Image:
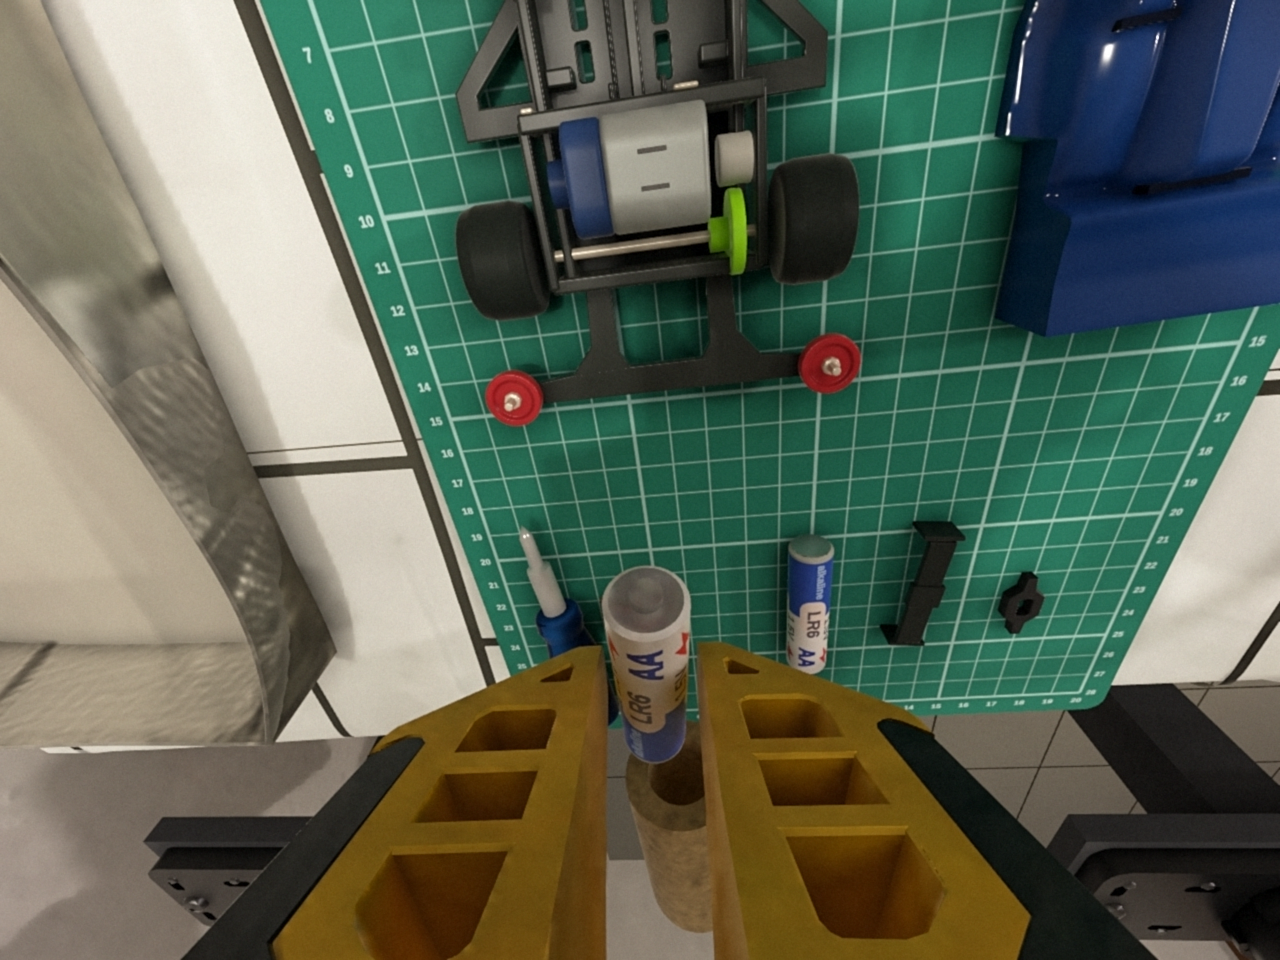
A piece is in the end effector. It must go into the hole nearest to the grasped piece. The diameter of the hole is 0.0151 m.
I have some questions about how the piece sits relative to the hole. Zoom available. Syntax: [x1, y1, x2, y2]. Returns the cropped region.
[470, 490, 900, 920]
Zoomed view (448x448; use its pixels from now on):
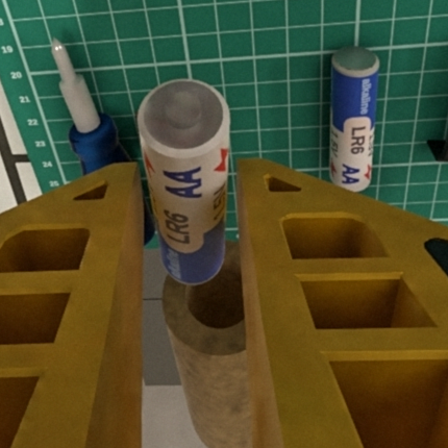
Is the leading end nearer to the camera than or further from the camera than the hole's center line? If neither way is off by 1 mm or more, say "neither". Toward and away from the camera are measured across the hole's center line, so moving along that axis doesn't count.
neither
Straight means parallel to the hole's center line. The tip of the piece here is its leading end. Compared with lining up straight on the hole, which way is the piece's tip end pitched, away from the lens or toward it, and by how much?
Away from the lens, 14°
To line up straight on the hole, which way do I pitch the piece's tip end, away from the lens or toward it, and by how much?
Toward the lens, 14°
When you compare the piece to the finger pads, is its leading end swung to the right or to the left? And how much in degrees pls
0°
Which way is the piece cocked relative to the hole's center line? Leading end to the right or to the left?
left
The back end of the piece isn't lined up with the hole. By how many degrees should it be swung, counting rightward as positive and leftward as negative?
-3°
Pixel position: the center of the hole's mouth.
[219, 292]
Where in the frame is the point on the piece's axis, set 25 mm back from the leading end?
[188, 194]
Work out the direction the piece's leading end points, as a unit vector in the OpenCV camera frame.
[0.05, 0.73, 0.68]
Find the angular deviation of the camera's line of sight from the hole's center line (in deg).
31°
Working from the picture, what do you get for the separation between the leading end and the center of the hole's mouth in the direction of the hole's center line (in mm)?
16 mm
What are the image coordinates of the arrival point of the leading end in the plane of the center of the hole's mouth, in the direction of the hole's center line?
[201, 298]
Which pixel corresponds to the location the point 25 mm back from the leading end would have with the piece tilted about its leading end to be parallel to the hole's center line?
[175, 165]
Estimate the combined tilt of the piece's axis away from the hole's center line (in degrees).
14°
